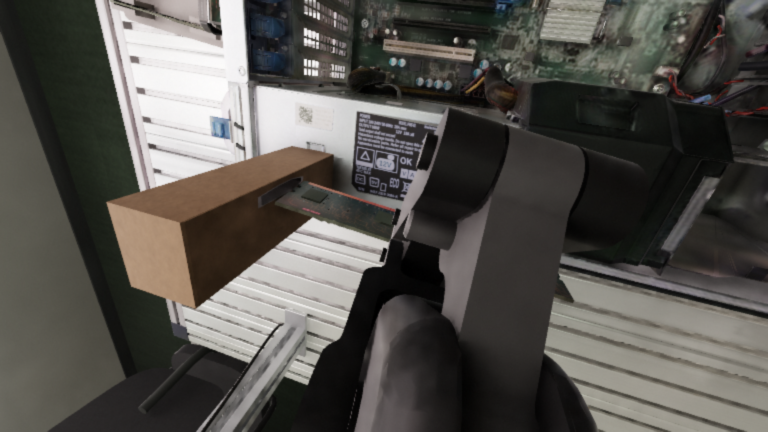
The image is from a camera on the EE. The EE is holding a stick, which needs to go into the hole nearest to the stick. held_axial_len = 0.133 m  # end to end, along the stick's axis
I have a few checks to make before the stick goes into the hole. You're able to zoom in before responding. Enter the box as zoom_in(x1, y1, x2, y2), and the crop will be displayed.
zoom_in(230, 130, 420, 320)
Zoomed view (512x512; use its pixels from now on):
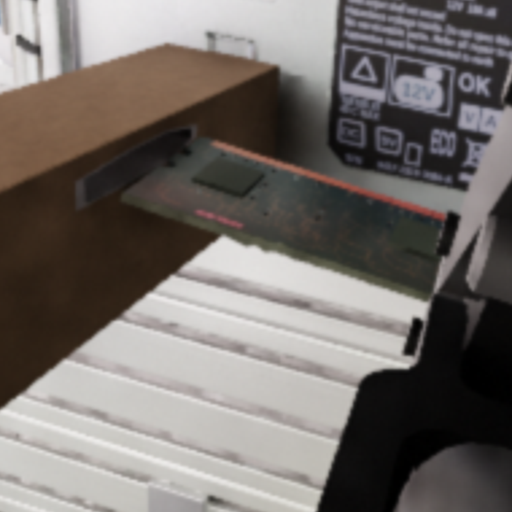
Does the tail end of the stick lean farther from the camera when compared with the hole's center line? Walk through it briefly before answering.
If it were straight, the stick would be seen about 61° from end-on
It's seen about 69° from end-on
Its tail end leans 69 - 61 = 8° farther from the camera, so its leading end points closer to the camera
Answer: Yes
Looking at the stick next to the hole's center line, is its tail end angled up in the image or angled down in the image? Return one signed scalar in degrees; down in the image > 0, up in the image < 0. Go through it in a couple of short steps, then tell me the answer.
Leading end at x=164, y=165
30 mm back along its center line: x=322, y=216
If it were straight, that would be at x=320, y=201
The difference has a component of 14.3 px down in the image
At about 5.72 px/mm, that's 14.3 / 5.72 = 2.5 mm
Its tail end leans asin(2.5 / 30) = 5° that way, so its leading end points up in the image
Answer: +5
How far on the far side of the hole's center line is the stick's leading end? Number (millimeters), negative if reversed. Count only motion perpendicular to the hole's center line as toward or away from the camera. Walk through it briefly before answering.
Leading end at x=164, y=165, hole at x=143, y=159
Gap along the axis ≈ 4.3 mm
Pushed straight in, it lands at x=143, y=160
Its miss has a component of 0.2 px farther from the camera
Scale that way ≈ 3.01 px/mm
Offset = 0.2 / 3.01 = 0.1 mm
Answer: +0.1
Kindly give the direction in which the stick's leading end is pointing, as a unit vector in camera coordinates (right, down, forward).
[-0.95, -0.31, 0.05]
